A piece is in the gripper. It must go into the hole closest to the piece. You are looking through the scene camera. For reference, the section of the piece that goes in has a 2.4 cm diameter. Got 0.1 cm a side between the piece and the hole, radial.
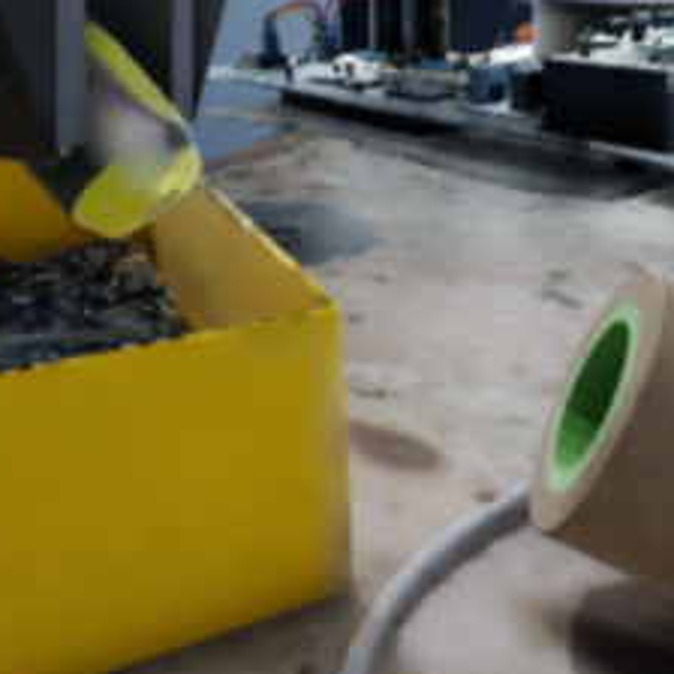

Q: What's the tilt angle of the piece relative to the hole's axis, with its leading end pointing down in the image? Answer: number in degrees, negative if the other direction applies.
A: 23
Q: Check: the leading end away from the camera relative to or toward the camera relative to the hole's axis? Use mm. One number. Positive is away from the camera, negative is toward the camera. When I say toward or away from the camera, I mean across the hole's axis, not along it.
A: 3.3
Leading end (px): (160,205)
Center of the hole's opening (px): (590,394)
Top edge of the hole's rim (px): (622,319)
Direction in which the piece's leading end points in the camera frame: [0.67, 0.73, -0.08]
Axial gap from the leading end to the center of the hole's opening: 75.5 mm
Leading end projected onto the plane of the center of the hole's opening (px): (581,403)
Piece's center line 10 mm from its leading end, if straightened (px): (104,179)
